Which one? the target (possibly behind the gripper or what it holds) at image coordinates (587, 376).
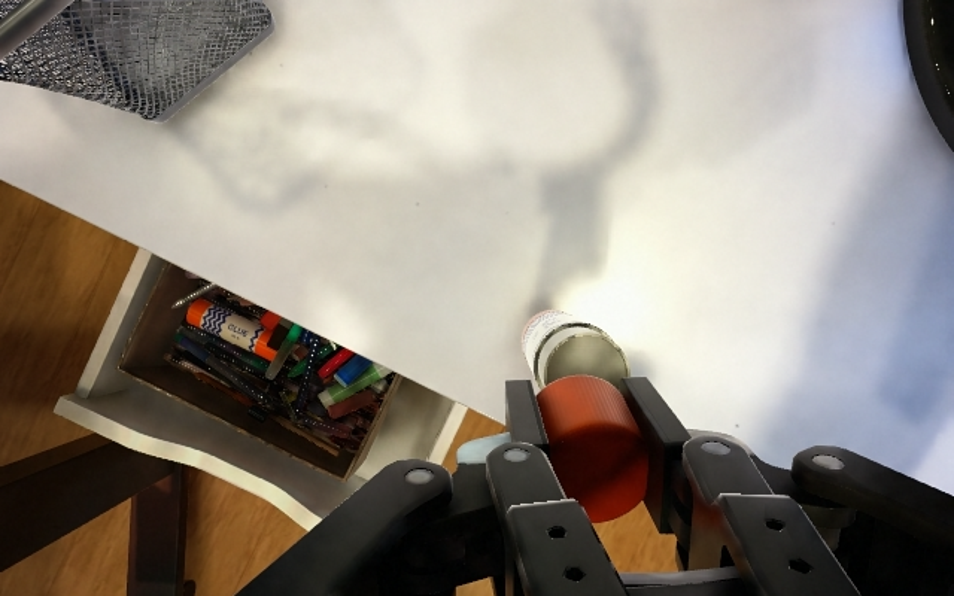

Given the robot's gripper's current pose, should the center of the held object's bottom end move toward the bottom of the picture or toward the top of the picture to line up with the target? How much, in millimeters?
up, 10.9 mm
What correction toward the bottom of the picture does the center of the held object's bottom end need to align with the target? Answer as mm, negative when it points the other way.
-10.9
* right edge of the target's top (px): (631, 376)
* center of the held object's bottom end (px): (576, 421)
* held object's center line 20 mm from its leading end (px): (592, 465)
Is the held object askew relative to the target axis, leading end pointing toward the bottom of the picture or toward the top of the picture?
up
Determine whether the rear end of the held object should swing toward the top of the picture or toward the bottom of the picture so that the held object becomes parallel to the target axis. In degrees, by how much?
up, 17°
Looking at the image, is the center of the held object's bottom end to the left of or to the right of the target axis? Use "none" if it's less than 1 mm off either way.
left
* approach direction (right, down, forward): [0.02, -0.03, 1.00]
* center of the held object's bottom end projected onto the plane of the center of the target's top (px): (573, 415)
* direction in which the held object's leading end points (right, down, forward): [-0.03, -0.33, 0.94]
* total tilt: 18°
